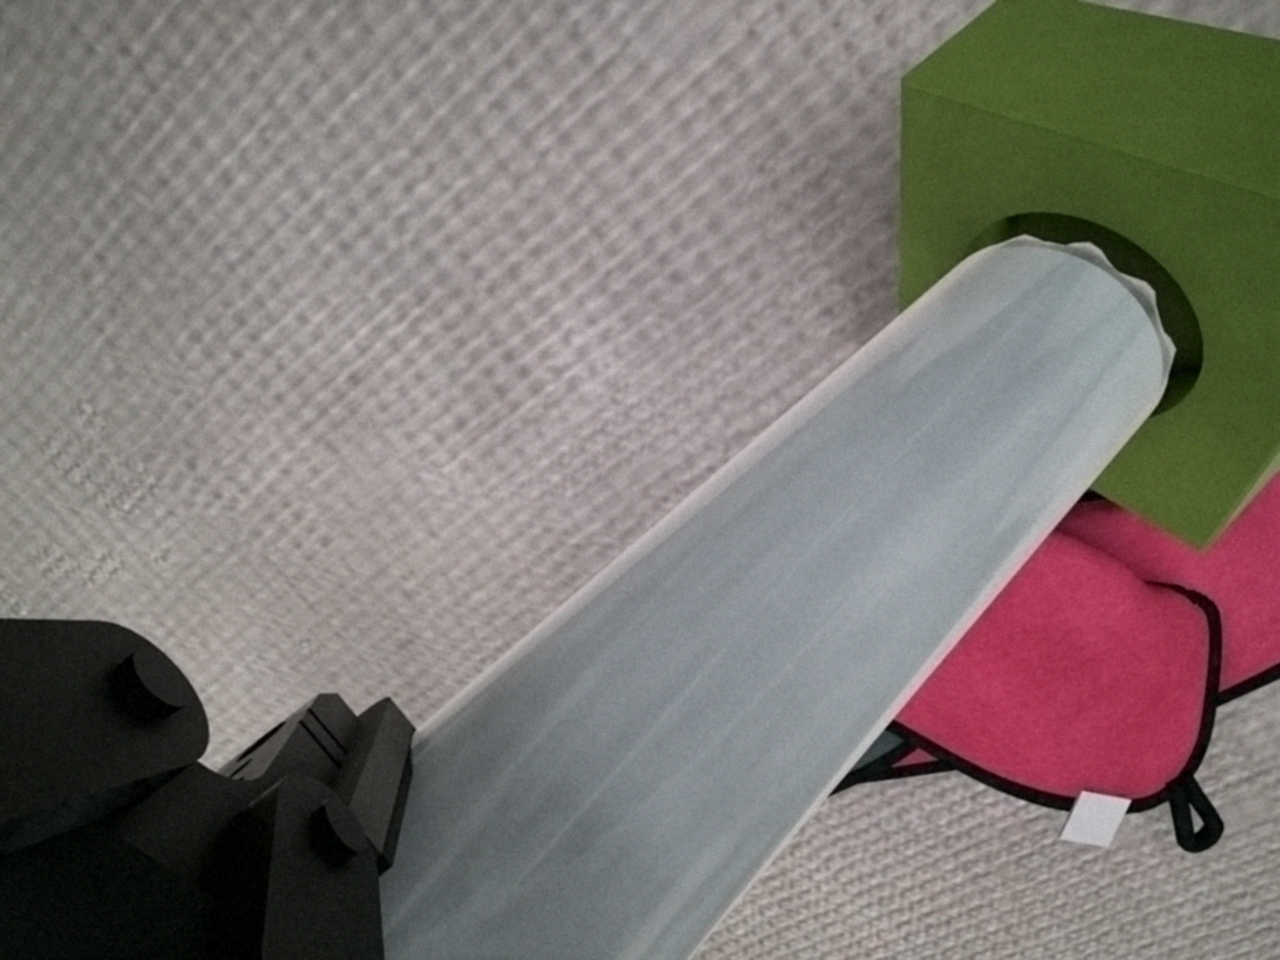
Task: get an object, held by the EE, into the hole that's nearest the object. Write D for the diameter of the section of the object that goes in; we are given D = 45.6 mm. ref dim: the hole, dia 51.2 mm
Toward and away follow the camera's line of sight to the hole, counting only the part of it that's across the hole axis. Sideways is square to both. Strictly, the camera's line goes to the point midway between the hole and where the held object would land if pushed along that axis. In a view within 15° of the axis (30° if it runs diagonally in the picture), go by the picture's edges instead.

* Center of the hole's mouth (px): (1066, 323)
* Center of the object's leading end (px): (1048, 338)
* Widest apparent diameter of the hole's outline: 265 px
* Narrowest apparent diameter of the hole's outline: 181 px
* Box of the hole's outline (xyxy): [958, 212, 1203, 420]
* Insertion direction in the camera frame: [0.74, -0.65, 0.18]
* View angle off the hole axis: 50.8°
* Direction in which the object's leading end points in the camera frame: [0.72, -0.59, 0.37]
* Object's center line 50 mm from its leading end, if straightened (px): (877, 502)
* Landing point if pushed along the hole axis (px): (1072, 315)
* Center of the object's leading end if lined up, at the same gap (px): (1042, 345)
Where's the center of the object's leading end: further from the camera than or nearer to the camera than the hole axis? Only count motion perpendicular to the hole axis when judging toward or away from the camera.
Nearer
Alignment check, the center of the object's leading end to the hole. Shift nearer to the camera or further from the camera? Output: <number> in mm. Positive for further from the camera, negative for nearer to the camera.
3
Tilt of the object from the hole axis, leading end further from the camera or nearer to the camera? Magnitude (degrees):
Further, 10.9°
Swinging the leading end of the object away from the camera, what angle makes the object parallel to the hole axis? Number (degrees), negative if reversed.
-10.9
